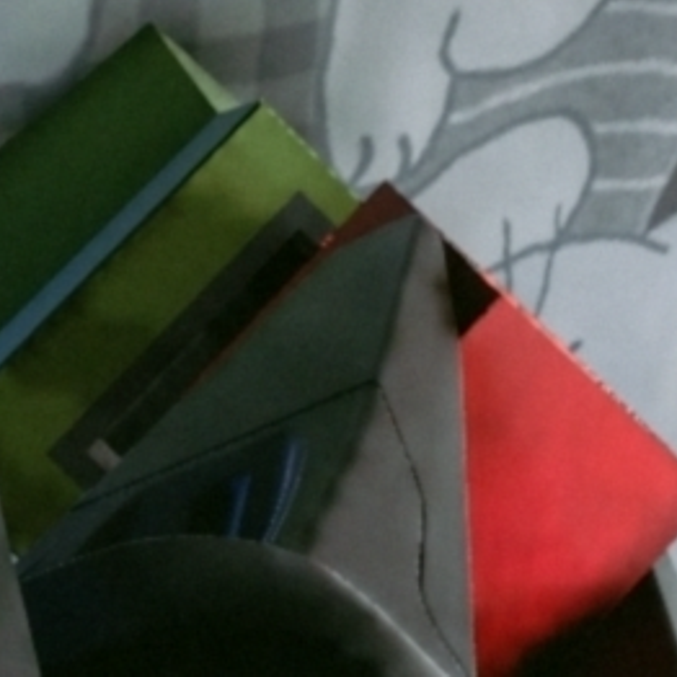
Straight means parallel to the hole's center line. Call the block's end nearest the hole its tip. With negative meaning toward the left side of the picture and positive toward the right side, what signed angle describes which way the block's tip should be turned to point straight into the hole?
+5°
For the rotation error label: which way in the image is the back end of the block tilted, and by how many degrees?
Right, 5°
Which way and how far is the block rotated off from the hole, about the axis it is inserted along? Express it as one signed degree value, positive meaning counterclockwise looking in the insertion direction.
+4°
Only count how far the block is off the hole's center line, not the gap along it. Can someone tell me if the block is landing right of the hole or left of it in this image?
It's landing right of it.
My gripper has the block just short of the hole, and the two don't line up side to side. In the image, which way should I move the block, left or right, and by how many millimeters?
Left, 6.6 mm
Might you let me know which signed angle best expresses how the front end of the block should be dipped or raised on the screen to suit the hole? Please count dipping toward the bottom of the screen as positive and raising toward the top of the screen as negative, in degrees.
+18°
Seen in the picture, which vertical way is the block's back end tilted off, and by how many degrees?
Down, 18°
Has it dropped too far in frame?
No
